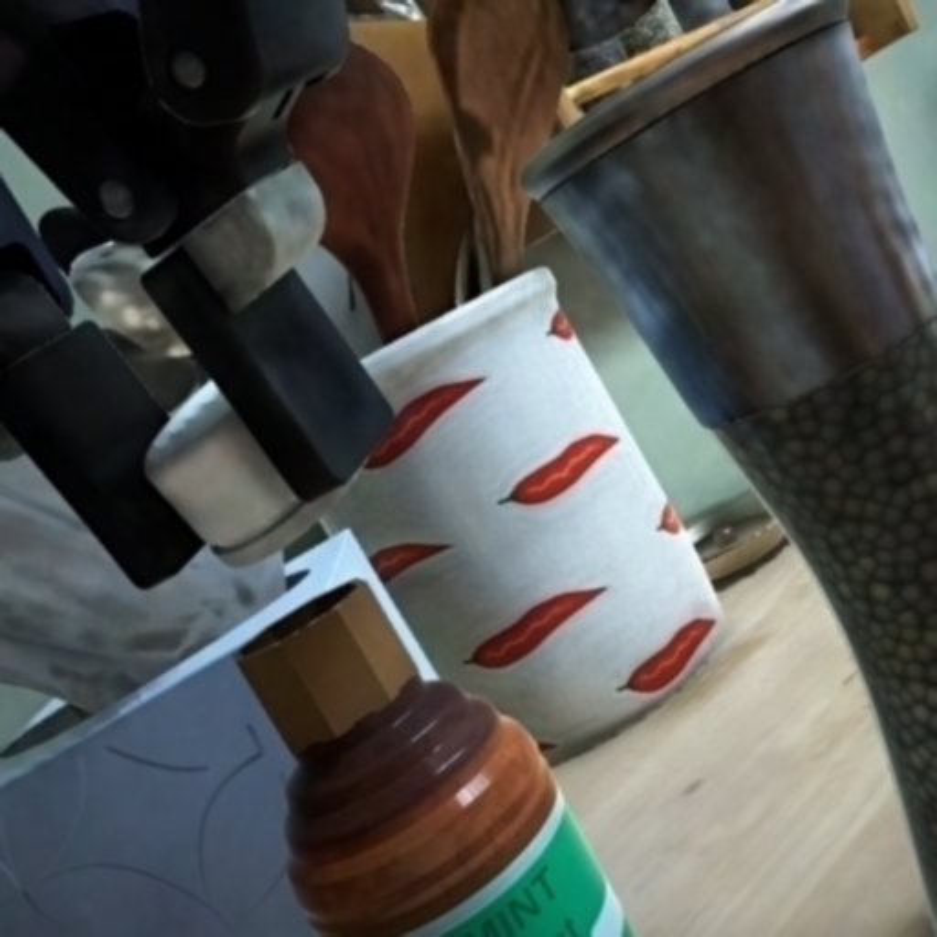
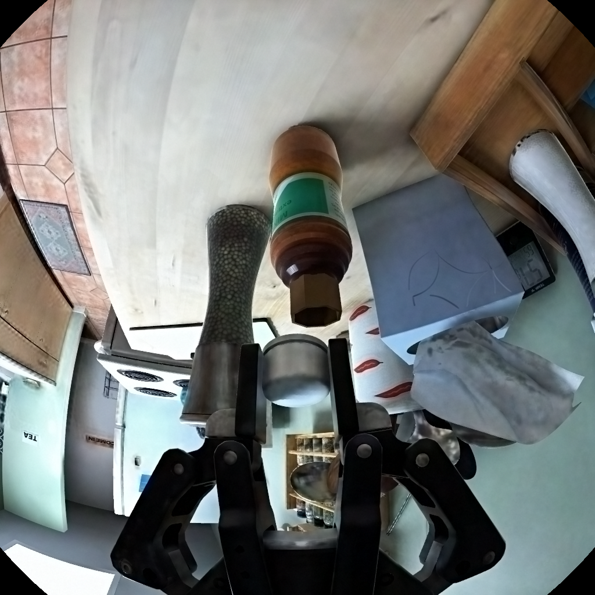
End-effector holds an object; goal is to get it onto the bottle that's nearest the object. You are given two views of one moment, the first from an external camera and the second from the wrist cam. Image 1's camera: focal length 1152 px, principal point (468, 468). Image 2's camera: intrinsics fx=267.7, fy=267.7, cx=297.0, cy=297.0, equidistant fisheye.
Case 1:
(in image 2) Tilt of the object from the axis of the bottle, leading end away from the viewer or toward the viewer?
Away

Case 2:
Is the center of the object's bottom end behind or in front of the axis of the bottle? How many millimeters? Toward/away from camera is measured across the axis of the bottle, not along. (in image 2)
Behind, 2.8 mm

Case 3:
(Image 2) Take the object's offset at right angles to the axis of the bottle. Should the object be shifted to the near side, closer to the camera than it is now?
Yes

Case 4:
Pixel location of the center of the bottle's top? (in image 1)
(298, 618)

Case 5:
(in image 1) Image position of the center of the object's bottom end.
(298, 494)

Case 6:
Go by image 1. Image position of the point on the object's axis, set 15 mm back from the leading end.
(231, 424)

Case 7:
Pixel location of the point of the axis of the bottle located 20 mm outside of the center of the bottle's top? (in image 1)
(231, 508)

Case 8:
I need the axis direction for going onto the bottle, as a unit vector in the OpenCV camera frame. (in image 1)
[0.49, 0.86, 0.11]

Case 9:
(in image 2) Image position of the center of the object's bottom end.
(295, 355)

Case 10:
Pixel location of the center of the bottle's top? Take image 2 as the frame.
(316, 317)

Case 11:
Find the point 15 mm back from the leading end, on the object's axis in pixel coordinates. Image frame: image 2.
(296, 384)

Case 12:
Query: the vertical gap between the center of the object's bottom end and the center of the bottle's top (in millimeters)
16.8 mm

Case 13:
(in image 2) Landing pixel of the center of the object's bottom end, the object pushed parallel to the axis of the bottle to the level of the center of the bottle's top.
(294, 321)

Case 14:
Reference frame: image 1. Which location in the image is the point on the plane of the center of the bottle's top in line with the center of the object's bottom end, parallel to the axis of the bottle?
(354, 589)

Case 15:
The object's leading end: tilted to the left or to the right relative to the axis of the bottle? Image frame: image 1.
Right

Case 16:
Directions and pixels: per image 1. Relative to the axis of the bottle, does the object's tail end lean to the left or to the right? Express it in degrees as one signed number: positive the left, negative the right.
+13

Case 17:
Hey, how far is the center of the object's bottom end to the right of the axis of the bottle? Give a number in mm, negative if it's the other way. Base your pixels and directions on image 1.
+9.7

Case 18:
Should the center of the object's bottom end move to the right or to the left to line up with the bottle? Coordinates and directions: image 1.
Left
